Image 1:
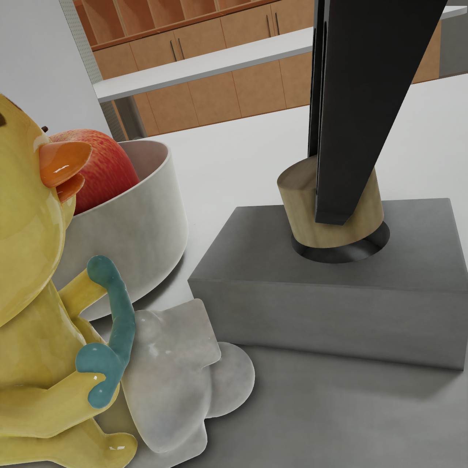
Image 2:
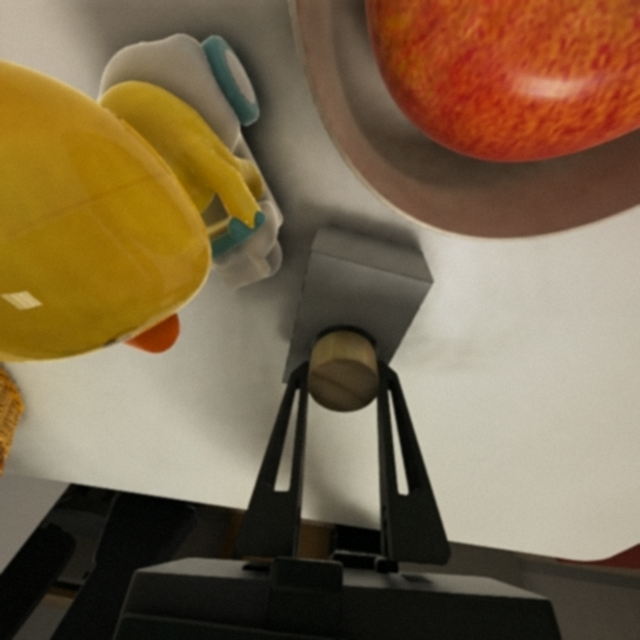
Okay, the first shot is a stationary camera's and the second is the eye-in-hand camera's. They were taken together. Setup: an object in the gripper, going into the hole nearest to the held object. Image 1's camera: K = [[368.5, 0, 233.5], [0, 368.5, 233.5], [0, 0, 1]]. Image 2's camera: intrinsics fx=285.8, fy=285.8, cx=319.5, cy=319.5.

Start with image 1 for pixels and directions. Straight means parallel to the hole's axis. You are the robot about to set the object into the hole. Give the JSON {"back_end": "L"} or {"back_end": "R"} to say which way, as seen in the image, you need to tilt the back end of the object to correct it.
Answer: {"back_end": "R"}
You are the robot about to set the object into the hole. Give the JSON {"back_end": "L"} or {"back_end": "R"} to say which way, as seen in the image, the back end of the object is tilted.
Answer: {"back_end": "L"}
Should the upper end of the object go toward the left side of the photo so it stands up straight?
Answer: No
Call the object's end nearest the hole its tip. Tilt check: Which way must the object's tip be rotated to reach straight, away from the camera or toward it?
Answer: The tip must be rotated 3° away from the camera.
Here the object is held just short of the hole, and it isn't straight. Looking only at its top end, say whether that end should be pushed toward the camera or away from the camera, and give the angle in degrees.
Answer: Toward the camera, 3°
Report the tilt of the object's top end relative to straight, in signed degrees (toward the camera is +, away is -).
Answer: -3°
